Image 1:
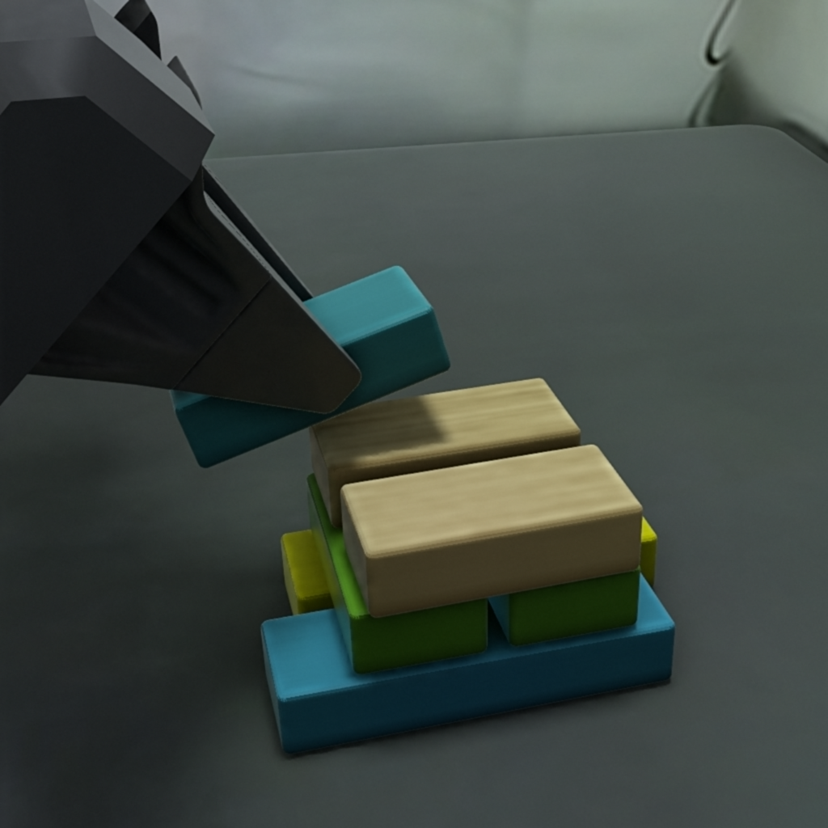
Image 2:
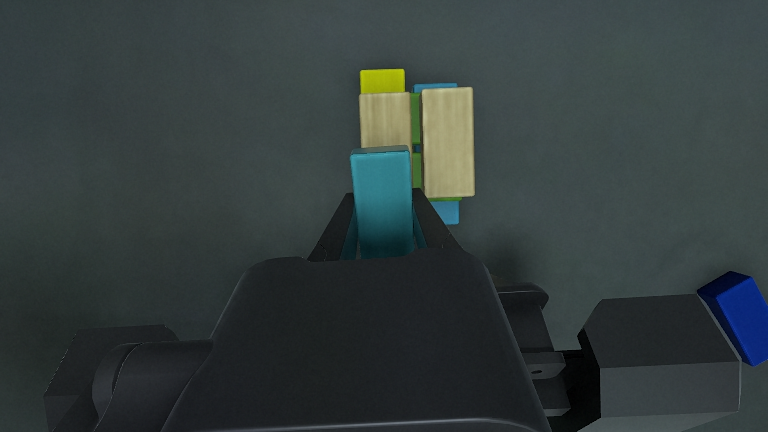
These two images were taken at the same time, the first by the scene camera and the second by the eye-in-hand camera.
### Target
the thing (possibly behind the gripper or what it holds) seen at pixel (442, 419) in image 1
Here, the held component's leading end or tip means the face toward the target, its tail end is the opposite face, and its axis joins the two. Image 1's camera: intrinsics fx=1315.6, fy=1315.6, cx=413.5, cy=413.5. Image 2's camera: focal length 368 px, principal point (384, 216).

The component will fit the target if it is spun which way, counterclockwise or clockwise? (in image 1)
clockwise
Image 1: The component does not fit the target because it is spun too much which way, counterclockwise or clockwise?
counterclockwise
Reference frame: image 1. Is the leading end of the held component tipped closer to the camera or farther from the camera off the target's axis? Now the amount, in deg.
2° farther
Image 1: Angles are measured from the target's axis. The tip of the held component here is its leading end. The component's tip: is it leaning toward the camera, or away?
away
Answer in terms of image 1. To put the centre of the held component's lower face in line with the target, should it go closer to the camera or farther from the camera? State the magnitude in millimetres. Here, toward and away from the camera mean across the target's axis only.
3.1 mm farther
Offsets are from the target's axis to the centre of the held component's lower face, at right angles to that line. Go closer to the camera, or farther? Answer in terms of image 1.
Farther.
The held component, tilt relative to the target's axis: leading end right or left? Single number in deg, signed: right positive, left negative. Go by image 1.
14
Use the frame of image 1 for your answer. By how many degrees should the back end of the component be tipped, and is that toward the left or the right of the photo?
14°, toward the right.
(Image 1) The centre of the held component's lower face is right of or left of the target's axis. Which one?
left
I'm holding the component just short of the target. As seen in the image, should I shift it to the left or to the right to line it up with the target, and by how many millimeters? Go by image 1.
To the right, 26.9 mm
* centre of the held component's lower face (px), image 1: (316, 394)
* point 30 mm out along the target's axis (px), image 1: (438, 293)
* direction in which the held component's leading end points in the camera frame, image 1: [0.28, 0.82, 0.50]
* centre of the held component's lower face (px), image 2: (384, 202)
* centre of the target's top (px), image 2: (386, 147)
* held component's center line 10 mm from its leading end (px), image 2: (384, 208)
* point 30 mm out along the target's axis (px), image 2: (387, 143)
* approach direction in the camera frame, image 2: [0.00, -0.12, 0.99]
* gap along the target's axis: 9.4 mm
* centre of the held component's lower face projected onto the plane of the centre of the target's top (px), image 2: (384, 200)
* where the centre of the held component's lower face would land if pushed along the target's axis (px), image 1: (319, 432)
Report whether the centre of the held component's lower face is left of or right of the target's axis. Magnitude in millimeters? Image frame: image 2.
1.1 mm left
